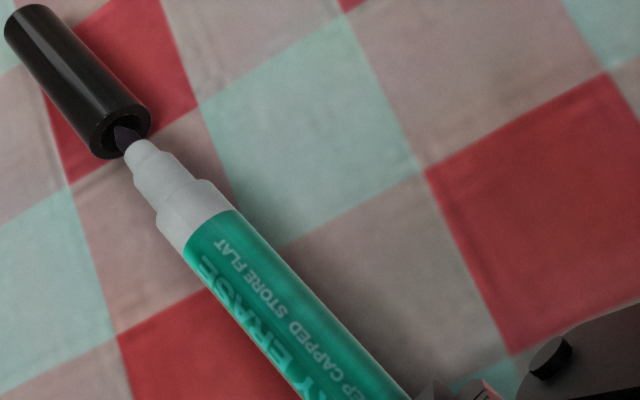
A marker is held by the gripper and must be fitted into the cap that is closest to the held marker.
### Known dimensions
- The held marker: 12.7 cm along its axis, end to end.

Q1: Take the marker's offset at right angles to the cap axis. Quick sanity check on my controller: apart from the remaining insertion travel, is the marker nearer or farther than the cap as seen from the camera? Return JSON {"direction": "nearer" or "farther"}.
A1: {"direction": "nearer"}
